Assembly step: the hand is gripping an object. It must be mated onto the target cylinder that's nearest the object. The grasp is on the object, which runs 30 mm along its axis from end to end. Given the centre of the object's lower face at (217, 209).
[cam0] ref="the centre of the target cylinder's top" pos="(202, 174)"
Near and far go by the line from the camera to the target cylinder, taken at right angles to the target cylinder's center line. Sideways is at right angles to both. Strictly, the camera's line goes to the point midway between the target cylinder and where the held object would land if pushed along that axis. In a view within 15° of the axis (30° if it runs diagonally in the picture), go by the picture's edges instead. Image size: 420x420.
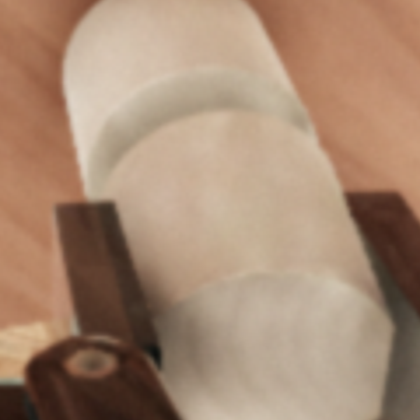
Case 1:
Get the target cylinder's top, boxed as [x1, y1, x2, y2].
[84, 69, 320, 272]
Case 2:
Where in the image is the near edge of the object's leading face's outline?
(184, 115)
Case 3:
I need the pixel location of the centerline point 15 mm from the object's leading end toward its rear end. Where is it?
(239, 286)
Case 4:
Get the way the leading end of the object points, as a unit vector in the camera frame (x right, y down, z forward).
[-0.02, -0.56, 0.83]
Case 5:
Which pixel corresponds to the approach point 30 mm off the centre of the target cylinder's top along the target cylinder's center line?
(253, 320)
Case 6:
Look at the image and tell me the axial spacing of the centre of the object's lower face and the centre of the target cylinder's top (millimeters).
4.3 mm
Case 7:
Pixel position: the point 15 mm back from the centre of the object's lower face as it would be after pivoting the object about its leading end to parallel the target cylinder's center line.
(242, 280)
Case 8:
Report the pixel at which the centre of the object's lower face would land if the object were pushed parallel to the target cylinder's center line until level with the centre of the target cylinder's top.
(210, 190)
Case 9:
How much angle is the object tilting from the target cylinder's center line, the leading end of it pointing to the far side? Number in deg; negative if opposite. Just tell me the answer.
-3
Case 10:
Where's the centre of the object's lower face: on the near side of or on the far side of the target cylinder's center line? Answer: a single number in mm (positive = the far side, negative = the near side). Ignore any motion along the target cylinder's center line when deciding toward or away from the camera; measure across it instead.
+2.6
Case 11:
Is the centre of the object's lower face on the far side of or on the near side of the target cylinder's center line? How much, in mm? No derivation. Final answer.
far side, 2.6 mm
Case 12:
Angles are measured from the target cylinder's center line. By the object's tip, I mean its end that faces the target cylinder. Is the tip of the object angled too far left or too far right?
Too far right
